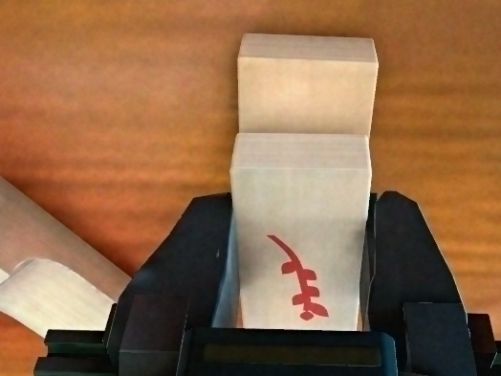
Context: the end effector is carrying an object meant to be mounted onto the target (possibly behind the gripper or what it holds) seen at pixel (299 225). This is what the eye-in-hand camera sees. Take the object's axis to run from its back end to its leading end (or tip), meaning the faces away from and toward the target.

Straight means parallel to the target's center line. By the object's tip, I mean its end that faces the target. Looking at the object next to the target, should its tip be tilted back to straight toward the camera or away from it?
Its tip should be tilted back away from the camera.
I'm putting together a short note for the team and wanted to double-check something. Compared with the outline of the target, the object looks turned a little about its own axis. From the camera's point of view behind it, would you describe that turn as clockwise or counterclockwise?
Counterclockwise
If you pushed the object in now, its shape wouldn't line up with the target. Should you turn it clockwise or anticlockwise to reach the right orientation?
Turn it clockwise.
